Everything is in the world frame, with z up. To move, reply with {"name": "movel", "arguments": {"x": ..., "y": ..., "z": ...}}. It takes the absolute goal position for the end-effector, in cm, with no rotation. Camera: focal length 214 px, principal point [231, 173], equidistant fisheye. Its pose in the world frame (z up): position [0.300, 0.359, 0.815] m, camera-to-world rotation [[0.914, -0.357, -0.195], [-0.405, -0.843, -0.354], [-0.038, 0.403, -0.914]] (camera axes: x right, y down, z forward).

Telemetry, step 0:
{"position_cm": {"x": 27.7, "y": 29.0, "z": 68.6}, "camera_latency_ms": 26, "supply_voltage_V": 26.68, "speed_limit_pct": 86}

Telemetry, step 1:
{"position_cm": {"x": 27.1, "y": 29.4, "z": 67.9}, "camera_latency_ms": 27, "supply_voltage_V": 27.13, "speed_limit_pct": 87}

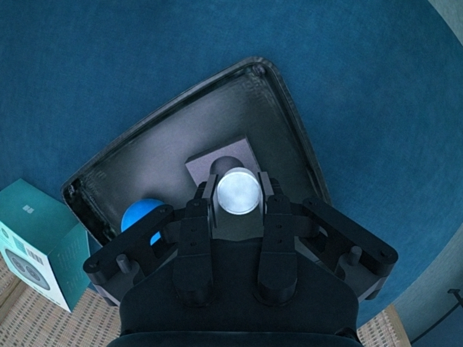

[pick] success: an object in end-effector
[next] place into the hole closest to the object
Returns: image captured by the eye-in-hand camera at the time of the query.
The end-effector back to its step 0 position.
{"name": "movel", "arguments": {"x": 27.7, "y": 29.0, "z": 68.6}}

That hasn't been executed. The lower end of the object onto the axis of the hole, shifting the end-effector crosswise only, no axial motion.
{"name": "movel", "arguments": {"x": 25.8, "y": 29.2, "z": 67.9}}
